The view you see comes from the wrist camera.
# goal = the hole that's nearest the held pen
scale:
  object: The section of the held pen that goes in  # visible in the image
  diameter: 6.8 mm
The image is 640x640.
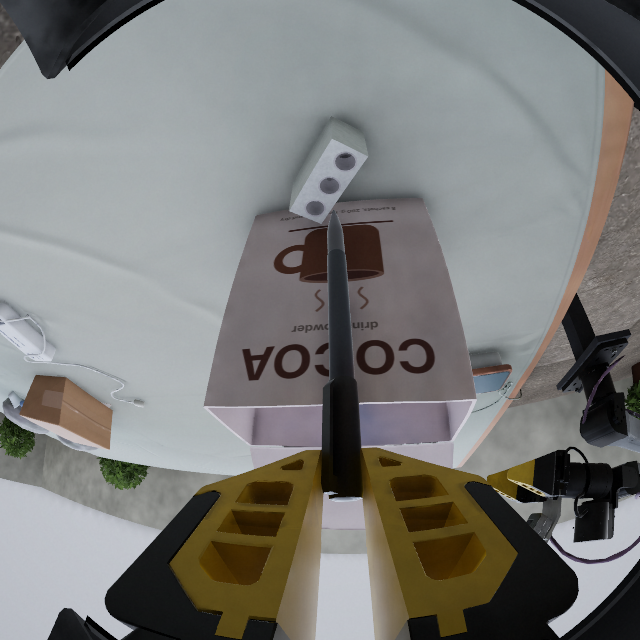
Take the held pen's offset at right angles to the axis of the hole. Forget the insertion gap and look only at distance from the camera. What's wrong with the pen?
Too far from the camera.

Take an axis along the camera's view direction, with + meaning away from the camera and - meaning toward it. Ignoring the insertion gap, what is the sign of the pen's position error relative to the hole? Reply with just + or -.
+

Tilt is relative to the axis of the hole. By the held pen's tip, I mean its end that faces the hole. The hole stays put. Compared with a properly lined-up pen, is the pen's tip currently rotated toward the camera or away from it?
The tip is rotated 5° away from the camera.

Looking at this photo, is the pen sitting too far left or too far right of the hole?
It's sitting too far right.

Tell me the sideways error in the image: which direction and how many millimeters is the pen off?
Right, 2 mm
